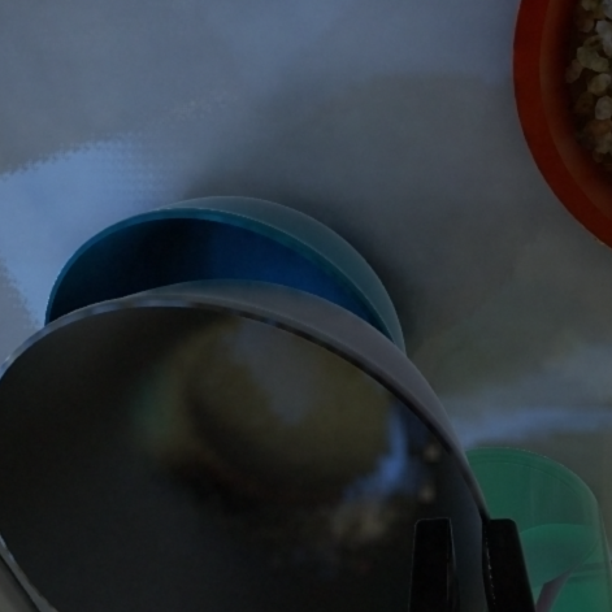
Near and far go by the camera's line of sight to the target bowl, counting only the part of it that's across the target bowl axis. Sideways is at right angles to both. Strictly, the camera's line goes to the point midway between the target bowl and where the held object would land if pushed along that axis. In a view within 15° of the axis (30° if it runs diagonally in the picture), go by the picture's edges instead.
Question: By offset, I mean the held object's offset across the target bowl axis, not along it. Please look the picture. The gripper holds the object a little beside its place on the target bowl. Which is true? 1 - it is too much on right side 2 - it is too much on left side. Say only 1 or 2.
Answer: 1
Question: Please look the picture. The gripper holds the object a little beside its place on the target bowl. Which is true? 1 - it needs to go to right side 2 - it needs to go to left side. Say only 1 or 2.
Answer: 2
